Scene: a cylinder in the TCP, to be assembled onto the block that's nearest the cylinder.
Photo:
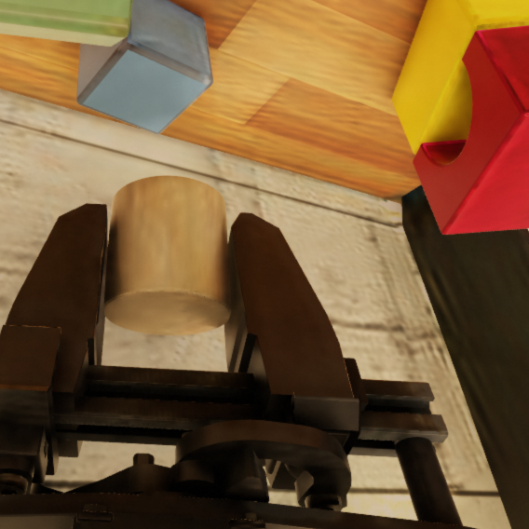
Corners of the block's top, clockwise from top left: (124, 42), (215, 82), (159, 137), (75, 105)
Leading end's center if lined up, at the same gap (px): (147, 195)
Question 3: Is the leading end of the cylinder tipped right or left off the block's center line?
Right
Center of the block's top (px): (144, 94)
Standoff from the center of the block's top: 34 mm
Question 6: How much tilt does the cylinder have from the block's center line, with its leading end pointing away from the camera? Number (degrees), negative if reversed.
0
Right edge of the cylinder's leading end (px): (225, 206)
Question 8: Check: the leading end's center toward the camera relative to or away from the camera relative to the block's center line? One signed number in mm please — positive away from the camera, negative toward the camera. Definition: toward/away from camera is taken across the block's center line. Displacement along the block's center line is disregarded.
+6
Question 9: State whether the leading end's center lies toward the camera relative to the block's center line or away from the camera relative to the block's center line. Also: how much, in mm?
Away, 6 mm
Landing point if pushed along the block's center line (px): (162, 106)
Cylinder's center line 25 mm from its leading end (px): (166, 299)
